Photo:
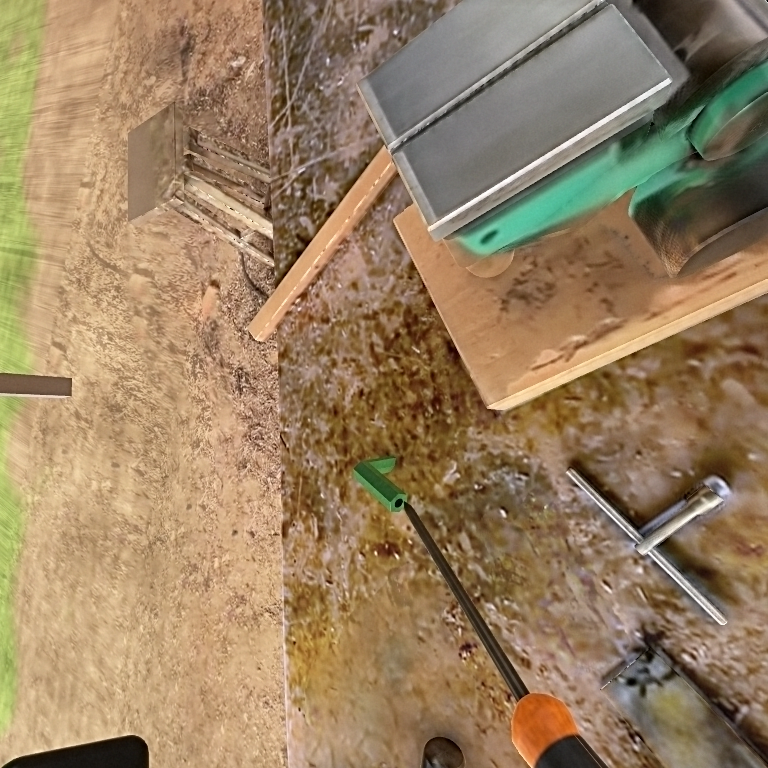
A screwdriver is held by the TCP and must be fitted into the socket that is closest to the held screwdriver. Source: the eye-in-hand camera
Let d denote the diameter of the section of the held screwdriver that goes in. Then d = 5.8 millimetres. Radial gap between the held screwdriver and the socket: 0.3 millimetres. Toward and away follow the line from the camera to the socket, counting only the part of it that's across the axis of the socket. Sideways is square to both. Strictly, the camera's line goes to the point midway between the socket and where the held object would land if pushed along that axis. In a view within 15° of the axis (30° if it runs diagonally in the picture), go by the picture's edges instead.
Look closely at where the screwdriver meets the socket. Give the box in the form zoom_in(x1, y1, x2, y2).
zoom_in(370, 470, 470, 570)
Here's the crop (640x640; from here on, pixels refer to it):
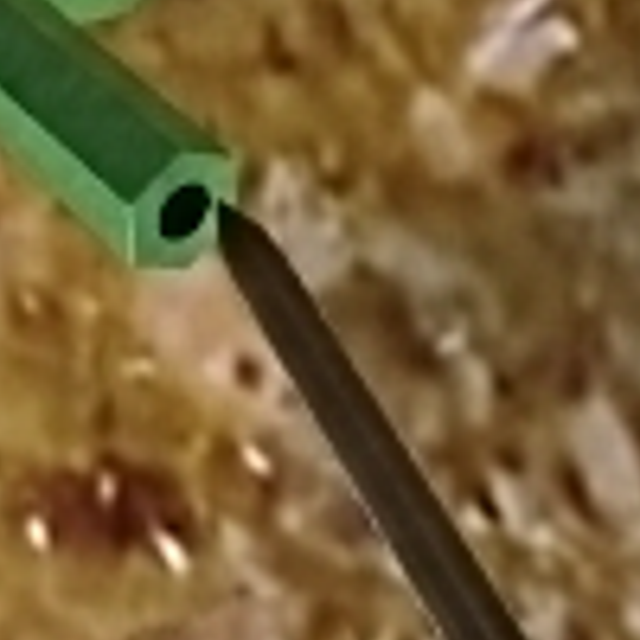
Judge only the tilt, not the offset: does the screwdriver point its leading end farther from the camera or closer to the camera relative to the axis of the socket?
Farther
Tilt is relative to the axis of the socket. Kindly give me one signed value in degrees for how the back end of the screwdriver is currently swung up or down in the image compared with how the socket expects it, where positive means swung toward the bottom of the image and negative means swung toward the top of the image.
+11.8°
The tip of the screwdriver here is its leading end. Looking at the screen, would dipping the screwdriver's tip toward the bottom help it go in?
Yes
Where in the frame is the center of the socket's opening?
[184, 211]
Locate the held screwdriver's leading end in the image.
[219, 203]
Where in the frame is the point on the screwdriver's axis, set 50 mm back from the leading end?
[436, 561]
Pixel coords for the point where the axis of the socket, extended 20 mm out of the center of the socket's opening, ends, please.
[310, 323]
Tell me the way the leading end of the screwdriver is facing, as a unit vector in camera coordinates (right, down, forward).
[-0.31, -0.33, 0.89]
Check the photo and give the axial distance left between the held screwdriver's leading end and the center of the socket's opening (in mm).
4 mm
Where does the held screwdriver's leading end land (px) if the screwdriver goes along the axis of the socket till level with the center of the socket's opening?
[197, 184]
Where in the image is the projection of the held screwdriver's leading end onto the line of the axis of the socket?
[205, 230]
